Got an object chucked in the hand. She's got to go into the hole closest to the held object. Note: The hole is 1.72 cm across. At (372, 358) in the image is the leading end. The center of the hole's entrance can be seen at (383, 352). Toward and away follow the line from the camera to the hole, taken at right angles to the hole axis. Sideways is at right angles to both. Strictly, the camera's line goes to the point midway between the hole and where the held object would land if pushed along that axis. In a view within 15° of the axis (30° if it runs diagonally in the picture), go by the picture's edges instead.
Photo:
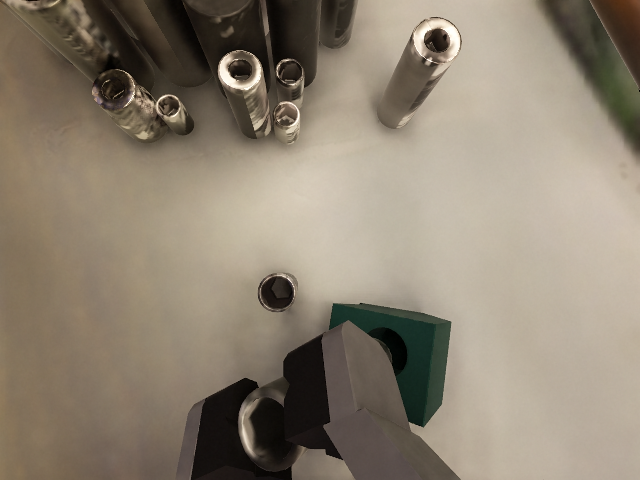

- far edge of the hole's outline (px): (361, 359)
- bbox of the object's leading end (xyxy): [353, 336, 393, 380]
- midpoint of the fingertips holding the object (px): (286, 368)
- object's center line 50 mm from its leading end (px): (303, 405)
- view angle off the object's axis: 21.5°
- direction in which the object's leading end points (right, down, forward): [0.44, 0.11, 0.89]
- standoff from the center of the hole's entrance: 1 mm
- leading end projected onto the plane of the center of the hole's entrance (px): (373, 358)

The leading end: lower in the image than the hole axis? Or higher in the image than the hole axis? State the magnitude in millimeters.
lower, 1 mm

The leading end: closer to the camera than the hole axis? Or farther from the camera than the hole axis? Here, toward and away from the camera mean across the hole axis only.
farther

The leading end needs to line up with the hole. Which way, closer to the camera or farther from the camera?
closer

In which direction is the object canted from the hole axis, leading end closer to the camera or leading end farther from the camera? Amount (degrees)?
farther, 1.4°

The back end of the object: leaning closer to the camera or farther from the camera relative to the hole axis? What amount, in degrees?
closer, 1.4°

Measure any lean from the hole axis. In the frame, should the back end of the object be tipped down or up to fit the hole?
up

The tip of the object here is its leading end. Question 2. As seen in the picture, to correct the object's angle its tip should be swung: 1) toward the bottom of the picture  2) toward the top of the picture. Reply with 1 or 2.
1
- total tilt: 5.5°
